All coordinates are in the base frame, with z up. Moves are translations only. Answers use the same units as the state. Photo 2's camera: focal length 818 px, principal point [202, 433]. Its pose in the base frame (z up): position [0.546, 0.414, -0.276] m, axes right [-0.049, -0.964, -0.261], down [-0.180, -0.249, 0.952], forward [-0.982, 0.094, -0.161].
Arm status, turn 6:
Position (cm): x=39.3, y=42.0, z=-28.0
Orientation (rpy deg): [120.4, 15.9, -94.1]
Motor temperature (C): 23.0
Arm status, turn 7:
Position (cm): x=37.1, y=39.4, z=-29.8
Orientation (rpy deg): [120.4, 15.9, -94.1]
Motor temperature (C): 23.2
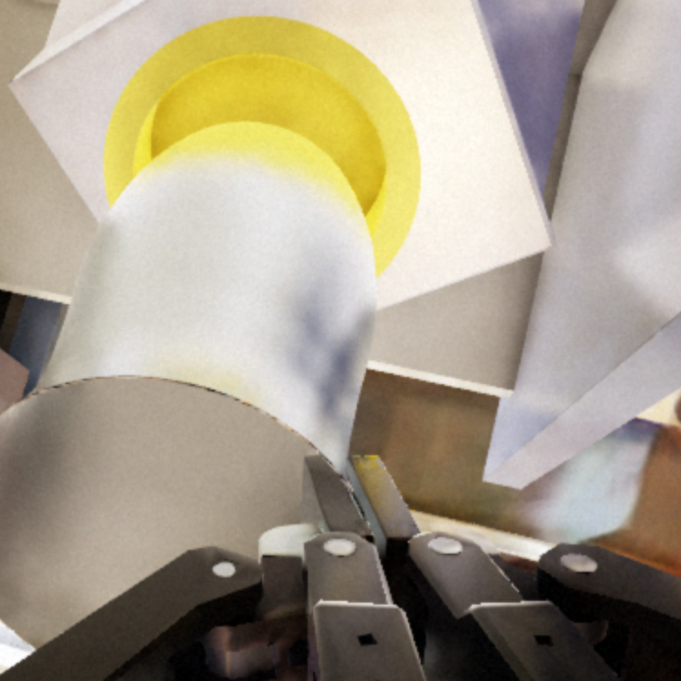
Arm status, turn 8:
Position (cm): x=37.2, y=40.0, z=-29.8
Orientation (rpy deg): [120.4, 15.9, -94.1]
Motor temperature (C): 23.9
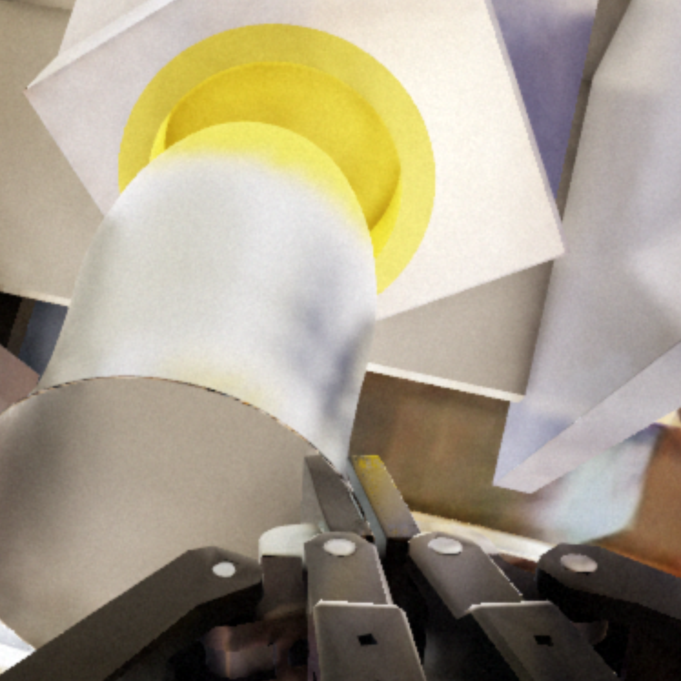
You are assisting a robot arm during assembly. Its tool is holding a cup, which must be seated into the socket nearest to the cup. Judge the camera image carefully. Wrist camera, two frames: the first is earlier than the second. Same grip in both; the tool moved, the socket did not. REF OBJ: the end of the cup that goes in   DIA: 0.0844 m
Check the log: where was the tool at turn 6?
x=39.3, y=42.0, z=-28.0
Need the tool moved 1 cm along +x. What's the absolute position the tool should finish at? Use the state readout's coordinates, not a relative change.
x=38.2, y=40.0, z=-29.8
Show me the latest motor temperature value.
23.9 C
